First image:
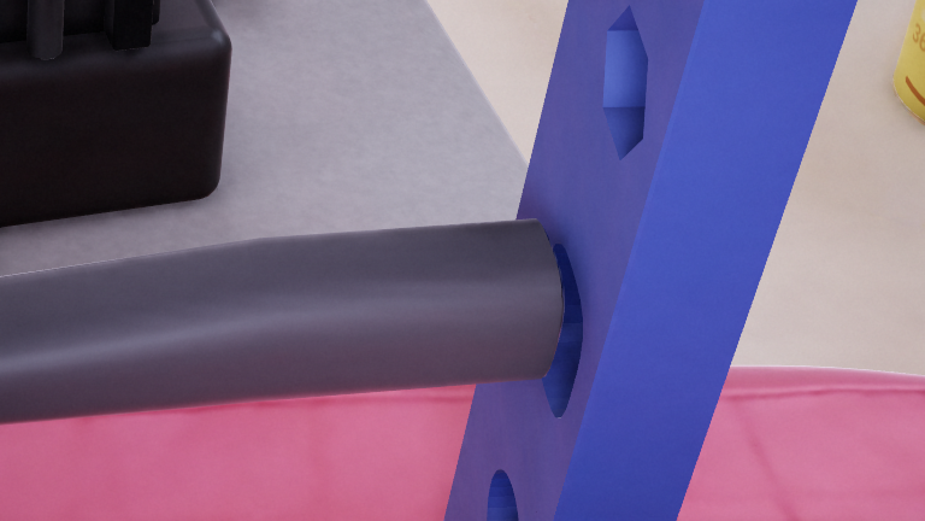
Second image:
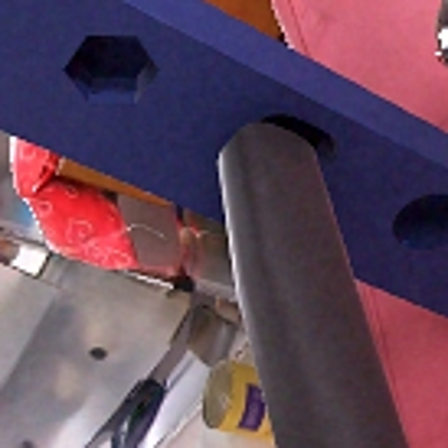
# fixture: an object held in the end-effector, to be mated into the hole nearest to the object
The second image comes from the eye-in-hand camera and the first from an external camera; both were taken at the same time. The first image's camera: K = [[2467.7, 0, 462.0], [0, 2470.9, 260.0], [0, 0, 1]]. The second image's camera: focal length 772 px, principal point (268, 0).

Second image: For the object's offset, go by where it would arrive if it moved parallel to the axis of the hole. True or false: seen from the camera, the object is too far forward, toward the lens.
True

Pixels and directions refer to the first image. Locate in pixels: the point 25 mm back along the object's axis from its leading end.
(391, 309)

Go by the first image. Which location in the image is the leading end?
(541, 299)

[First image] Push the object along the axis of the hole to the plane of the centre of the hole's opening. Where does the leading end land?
(563, 298)

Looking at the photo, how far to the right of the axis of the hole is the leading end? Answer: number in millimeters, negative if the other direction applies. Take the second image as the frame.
-5

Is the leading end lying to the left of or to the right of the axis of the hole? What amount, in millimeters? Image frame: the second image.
5 mm left

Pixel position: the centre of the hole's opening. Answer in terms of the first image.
(558, 330)

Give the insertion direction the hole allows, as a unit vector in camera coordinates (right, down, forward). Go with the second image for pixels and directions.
[-0.11, -0.50, 0.86]

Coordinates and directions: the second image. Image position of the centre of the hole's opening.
(286, 153)

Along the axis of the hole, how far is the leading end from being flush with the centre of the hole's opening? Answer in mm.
4 mm

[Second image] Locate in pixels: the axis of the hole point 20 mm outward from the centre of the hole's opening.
(297, 206)

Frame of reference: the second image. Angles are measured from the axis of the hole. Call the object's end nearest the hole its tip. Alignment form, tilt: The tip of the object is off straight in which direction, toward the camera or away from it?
The tip is off straight by 3.1° away from the camera.

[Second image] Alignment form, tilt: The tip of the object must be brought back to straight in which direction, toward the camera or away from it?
The tip must be brought back 3.1° toward the camera.

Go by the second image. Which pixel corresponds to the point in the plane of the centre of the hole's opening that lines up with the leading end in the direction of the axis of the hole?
(265, 148)

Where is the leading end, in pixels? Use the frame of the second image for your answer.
(266, 157)

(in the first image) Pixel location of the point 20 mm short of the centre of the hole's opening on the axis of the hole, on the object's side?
(438, 335)

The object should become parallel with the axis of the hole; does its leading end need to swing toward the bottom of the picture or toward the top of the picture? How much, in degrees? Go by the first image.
2.0° down

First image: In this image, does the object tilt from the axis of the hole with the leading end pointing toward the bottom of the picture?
No
